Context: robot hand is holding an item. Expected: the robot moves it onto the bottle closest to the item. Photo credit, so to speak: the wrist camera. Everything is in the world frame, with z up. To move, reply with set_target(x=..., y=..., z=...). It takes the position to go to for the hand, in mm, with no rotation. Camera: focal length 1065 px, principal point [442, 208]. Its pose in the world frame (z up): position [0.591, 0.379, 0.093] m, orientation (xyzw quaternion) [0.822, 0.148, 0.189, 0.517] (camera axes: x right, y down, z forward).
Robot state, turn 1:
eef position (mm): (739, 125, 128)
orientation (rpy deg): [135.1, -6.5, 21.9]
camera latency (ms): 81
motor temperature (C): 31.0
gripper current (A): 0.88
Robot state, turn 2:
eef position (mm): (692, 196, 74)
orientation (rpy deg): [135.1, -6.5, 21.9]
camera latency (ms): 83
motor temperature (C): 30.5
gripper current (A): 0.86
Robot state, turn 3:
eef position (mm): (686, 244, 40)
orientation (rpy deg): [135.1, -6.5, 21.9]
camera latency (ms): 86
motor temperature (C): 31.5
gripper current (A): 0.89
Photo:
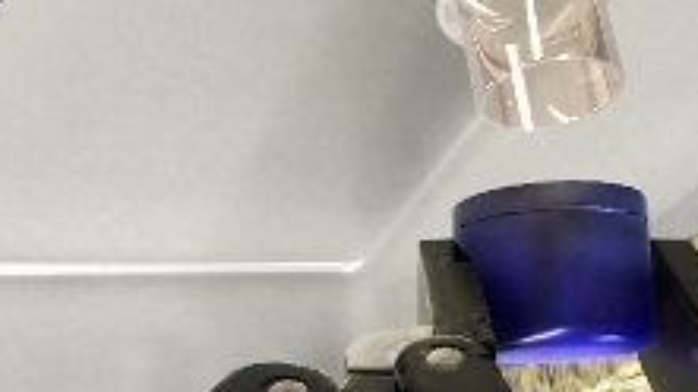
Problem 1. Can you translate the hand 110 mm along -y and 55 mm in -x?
set_target(x=631, y=134, z=40)

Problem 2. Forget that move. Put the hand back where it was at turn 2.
set_target(x=692, y=196, z=74)

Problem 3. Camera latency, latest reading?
86 ms

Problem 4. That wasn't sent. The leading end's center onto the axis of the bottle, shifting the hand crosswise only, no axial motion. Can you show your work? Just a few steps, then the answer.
Now at (686, 244, 40)
Move by (5, 1, 0)
x: 686 + 5 = 691
y: 244 + 1 = 245
z: 40 + 0 = 40
Final answer: set_target(x=691, y=245, z=40)
